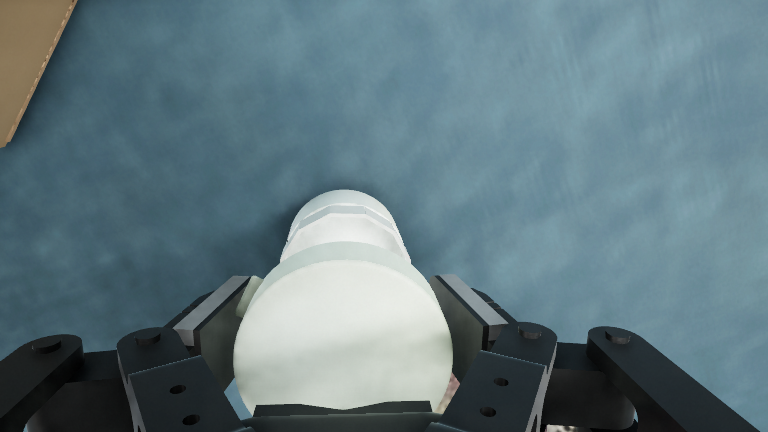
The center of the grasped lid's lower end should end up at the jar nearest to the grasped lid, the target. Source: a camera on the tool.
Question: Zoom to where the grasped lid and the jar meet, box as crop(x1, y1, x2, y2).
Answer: crop(170, 42, 560, 432)
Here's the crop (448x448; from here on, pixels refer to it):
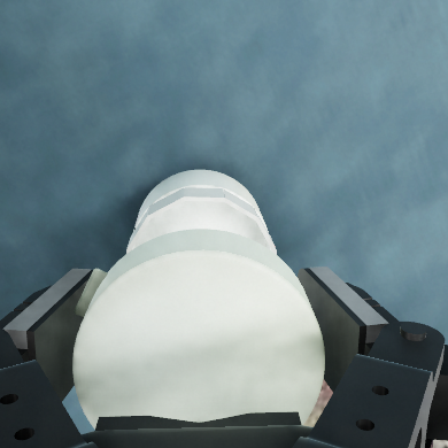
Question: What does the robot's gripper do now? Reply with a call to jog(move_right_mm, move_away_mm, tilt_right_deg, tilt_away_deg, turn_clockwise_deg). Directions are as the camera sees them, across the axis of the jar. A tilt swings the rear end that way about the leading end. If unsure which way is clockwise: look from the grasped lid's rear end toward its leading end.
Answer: jog(1.3, 6.7, 1, 0, 0)
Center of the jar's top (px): (202, 269)
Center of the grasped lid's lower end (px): (201, 334)
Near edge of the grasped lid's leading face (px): (195, 227)
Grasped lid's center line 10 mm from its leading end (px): (200, 356)
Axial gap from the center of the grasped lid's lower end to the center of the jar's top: 58 mm
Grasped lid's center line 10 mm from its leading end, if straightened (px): (201, 356)
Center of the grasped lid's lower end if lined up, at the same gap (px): (207, 359)
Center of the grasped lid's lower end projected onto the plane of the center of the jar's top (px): (197, 251)
